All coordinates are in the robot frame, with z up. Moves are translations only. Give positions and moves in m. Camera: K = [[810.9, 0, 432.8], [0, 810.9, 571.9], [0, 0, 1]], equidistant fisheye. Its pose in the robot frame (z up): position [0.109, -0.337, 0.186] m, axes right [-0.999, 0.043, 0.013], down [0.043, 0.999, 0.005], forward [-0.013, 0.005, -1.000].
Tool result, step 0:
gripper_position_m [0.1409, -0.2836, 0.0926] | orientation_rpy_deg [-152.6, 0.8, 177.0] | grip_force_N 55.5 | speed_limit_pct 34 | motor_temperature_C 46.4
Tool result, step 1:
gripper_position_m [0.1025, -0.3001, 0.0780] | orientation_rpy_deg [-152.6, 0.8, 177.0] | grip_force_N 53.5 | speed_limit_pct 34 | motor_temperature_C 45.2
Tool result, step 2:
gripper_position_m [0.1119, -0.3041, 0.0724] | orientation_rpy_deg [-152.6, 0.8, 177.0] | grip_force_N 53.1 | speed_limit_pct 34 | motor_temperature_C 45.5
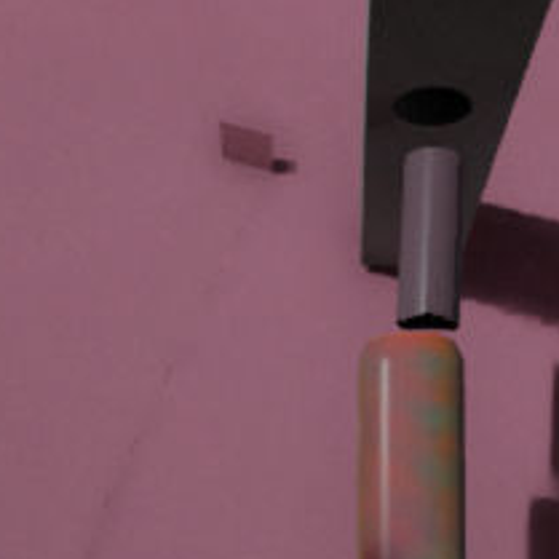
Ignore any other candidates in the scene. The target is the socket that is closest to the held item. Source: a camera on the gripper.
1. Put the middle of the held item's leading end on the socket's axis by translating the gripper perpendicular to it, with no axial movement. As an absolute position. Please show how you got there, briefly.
Now at [0.1119, -0.3041, 0.0724]
Move by [0.0001, 0.0000, -0.0026]
x: 0.1119 + 0.0001 = 0.1120
y: -0.3041 + 0.0000 = -0.3041
z: 0.0724 - 0.0026 = 0.0698
So: [0.1120, -0.3041, 0.0698]
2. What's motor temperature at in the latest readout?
45.5 C
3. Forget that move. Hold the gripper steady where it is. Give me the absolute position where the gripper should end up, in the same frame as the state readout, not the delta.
[0.1119, -0.3041, 0.0724]
